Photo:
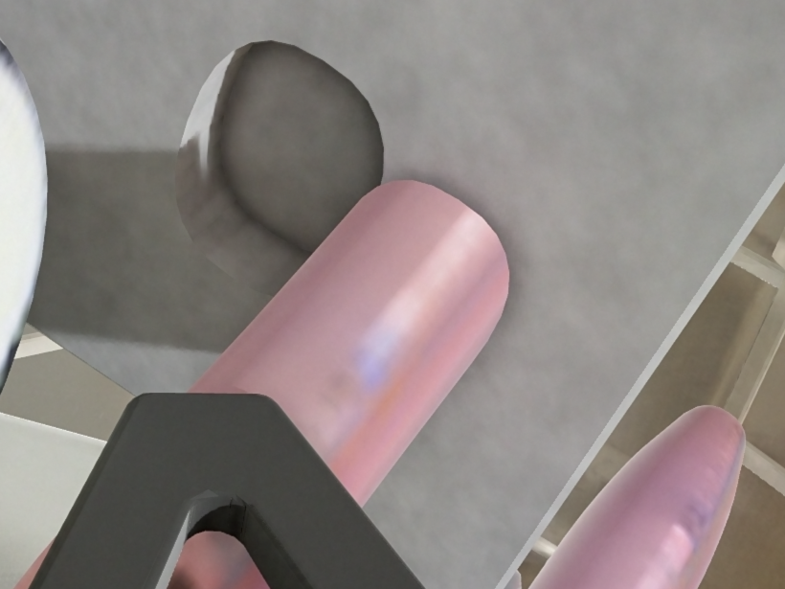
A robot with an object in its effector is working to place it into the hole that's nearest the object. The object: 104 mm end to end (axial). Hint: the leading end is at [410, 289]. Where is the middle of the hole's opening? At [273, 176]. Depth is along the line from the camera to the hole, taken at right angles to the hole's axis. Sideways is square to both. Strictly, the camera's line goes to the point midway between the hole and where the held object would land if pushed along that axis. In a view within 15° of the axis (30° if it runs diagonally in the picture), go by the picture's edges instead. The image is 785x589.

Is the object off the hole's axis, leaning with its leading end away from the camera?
no

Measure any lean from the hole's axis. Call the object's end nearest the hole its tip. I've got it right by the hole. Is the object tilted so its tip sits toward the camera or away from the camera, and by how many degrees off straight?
Tip toward the camera, 5°
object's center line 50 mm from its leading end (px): [183, 563]
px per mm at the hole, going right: 7.7
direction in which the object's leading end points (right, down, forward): [0.56, -0.54, 0.63]
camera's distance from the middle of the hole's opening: 18.8 cm
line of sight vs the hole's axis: 42 degrees
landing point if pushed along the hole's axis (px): [422, 274]
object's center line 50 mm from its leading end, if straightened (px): [199, 544]
